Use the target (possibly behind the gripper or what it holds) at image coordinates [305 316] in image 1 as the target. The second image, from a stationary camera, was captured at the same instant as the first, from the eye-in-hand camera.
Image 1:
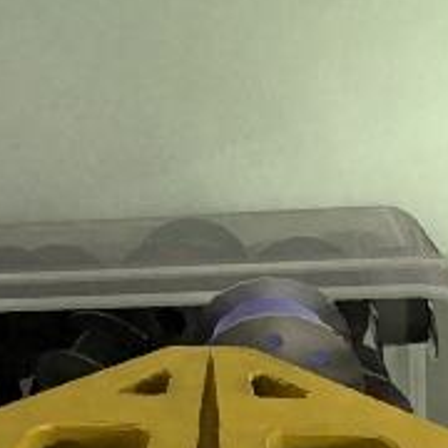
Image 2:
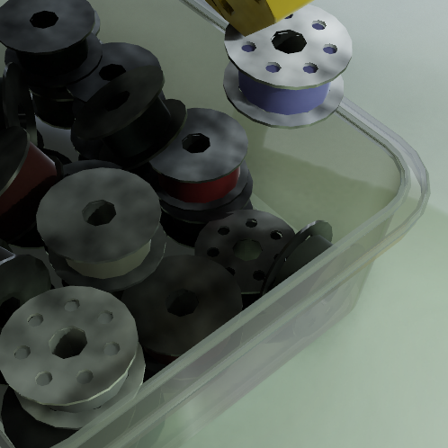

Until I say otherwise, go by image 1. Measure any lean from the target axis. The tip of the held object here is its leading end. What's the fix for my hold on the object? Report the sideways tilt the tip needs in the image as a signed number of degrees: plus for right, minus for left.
4°
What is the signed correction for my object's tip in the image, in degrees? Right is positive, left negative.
4°
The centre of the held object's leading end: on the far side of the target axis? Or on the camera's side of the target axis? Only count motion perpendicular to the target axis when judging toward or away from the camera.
camera's side
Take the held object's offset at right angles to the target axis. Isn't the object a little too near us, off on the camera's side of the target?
Yes
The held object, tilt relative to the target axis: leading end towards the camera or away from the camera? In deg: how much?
away, 1 deg
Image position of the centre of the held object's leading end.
(269, 349)
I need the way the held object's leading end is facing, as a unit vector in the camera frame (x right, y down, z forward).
[0.04, -0.29, 0.96]
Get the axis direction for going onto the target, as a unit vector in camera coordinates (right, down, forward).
[0.11, -0.30, 0.95]
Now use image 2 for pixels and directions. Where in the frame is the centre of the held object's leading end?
(283, 84)
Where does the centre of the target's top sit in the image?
(247, 249)
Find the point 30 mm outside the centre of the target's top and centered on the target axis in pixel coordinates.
(246, 130)
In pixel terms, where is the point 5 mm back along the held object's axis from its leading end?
(286, 60)
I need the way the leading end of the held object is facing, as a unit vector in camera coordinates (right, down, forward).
[-0.08, 0.48, 0.87]
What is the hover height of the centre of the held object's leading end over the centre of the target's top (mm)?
28 mm
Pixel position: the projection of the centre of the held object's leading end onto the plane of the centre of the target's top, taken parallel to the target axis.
(278, 199)
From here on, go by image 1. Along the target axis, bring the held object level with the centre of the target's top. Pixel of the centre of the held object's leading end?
(266, 245)
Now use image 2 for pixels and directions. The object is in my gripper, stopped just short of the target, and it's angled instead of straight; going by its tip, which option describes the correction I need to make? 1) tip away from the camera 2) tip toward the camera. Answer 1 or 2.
2
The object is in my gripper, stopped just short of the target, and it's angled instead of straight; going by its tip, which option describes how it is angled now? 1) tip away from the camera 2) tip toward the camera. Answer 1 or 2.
1
